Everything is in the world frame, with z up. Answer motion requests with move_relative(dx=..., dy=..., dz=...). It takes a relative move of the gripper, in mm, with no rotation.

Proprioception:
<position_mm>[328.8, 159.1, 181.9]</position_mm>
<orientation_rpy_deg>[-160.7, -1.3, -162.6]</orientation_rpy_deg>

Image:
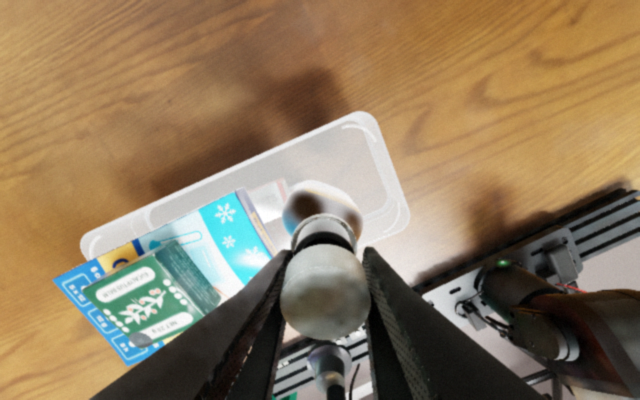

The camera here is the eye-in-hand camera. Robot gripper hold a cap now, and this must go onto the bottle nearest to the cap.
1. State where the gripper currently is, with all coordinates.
[328.8, 159.1, 181.9]

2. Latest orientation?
[-160.7, -1.3, -162.6]

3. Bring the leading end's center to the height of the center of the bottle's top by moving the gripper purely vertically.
move_relative(dx=0.0, dy=0.0, dz=-4.1)
